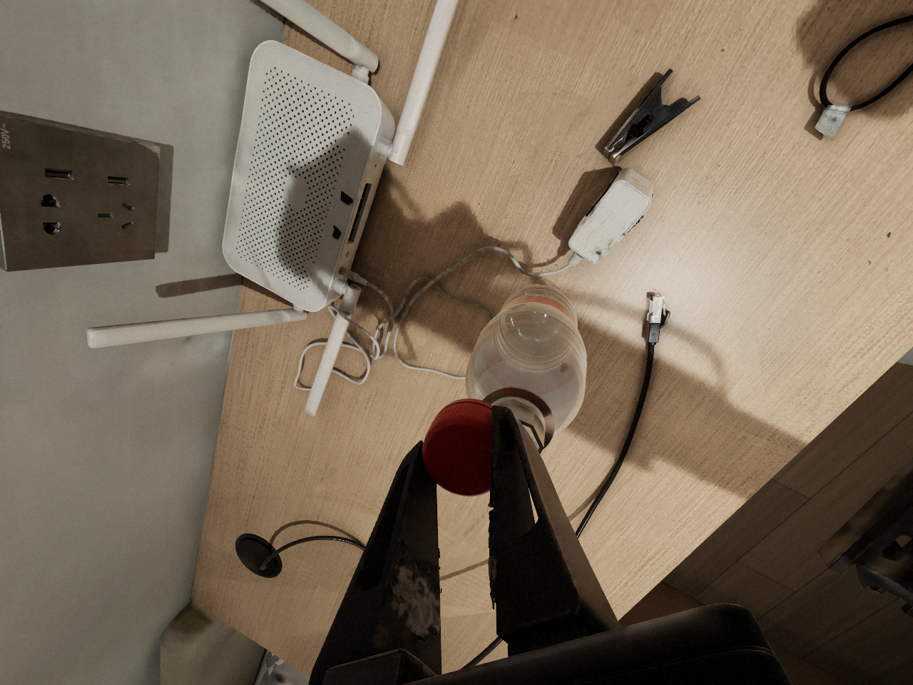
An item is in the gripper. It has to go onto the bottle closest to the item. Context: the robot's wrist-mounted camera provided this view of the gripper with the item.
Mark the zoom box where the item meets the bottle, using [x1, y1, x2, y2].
[350, 280, 580, 510]
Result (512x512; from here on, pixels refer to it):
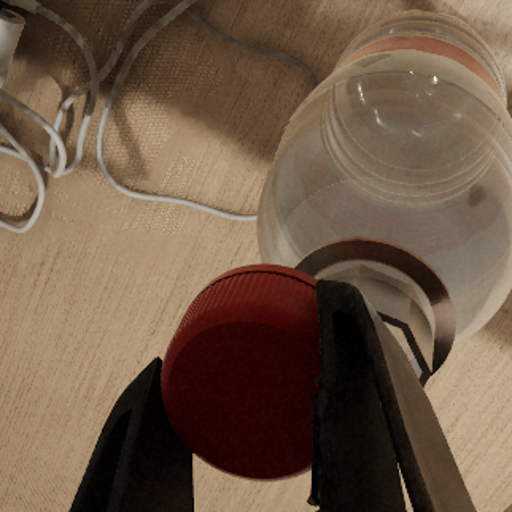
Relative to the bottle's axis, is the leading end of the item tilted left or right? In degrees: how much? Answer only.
2° left
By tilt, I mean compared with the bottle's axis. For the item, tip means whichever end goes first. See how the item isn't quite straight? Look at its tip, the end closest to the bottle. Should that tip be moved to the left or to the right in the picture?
Right
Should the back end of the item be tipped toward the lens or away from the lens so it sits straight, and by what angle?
Away from the lens, 6°
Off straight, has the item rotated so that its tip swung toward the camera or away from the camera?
Away from the camera
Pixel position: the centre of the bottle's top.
(354, 366)
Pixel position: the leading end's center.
(270, 348)
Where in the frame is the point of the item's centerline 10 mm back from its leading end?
(259, 378)
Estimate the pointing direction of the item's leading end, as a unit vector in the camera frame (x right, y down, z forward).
[0.21, -0.22, 0.95]
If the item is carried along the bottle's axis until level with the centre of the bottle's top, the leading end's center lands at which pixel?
(276, 334)
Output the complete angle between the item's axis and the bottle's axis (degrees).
6
